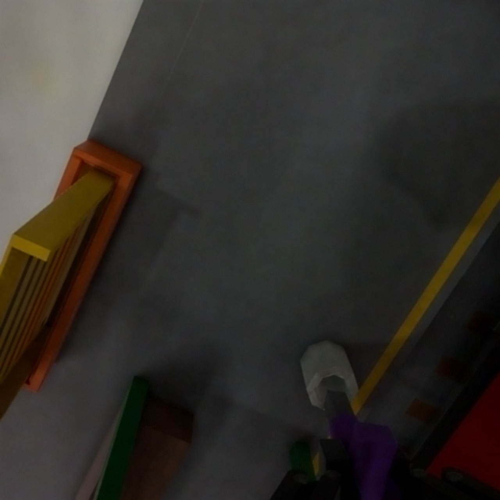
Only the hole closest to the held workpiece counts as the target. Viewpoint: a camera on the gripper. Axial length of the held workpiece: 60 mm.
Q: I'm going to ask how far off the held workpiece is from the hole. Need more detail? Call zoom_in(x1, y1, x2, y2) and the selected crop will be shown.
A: zoom_in(290, 340, 400, 450)
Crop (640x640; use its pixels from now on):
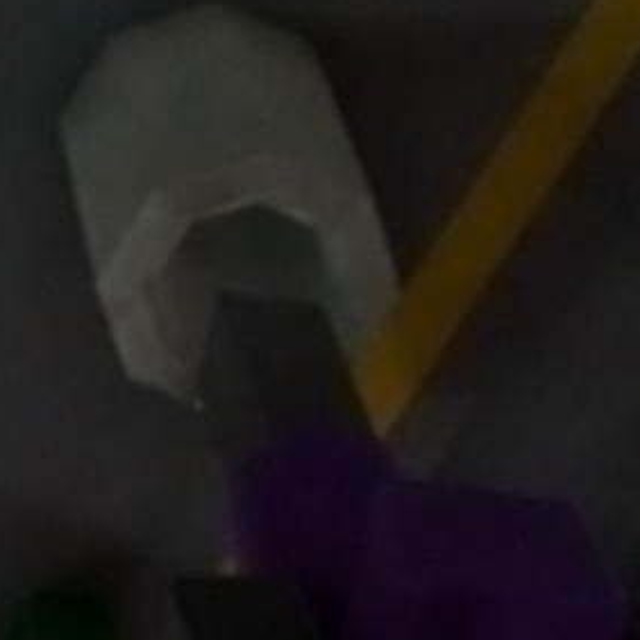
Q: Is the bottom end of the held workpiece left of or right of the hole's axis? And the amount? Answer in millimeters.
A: 0.6 mm left
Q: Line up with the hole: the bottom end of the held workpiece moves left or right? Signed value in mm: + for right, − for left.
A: 0.6
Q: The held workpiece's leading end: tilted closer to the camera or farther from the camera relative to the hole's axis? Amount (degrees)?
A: 6° farther
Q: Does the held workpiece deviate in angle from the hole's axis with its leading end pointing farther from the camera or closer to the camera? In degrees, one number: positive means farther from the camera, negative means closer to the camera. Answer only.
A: 6
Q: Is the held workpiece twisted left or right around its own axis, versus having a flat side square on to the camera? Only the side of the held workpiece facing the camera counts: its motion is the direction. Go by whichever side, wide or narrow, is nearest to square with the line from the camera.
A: right
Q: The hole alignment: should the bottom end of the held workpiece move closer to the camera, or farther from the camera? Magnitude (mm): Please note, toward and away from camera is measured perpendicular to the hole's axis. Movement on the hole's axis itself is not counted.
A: 4.7 mm farther
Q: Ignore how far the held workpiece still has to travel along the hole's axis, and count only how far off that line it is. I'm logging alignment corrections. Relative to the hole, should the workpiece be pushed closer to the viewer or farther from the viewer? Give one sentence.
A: It should be pushed farther from the viewer.
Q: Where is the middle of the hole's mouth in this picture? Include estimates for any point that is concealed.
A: (250, 290)
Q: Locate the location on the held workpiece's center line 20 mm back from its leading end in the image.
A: (307, 474)
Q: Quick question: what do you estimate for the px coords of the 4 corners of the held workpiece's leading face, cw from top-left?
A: (217, 277), (307, 290), (288, 373), (198, 361)
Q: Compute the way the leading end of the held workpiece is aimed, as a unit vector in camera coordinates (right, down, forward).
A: [-0.03, -0.23, 0.97]
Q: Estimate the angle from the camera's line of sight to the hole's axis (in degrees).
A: 35
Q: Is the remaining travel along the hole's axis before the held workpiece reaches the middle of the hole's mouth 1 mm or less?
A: no
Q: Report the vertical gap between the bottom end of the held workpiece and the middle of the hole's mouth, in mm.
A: 10.8
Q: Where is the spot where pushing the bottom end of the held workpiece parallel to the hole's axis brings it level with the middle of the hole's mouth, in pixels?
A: (227, 242)
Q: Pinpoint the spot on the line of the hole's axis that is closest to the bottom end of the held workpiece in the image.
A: (276, 375)
